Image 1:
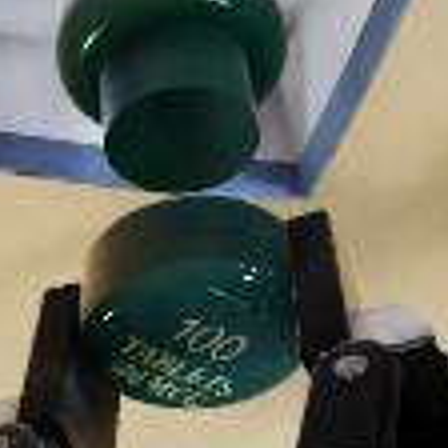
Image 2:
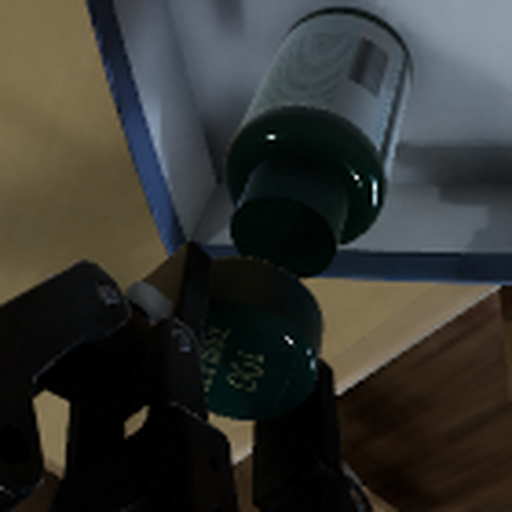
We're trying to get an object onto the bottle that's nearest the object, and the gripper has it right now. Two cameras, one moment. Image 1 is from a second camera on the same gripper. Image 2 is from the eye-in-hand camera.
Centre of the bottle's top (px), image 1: (182, 143)
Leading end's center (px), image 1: (193, 271)
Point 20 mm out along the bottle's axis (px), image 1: (191, 221)
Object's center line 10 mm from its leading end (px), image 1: (198, 313)
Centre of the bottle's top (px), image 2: (282, 239)
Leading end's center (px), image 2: (247, 315)
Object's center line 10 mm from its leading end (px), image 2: (239, 343)
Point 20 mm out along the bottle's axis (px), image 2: (264, 288)
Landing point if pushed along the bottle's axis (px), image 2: (275, 238)
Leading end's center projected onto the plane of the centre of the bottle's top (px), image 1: (179, 149)
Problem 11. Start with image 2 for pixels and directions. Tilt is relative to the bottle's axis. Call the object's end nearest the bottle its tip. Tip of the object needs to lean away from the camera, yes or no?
No
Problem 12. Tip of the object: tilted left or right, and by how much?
Left by 3.5°
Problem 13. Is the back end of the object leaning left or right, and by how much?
Right, 3.5°
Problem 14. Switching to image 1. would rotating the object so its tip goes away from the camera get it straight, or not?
no
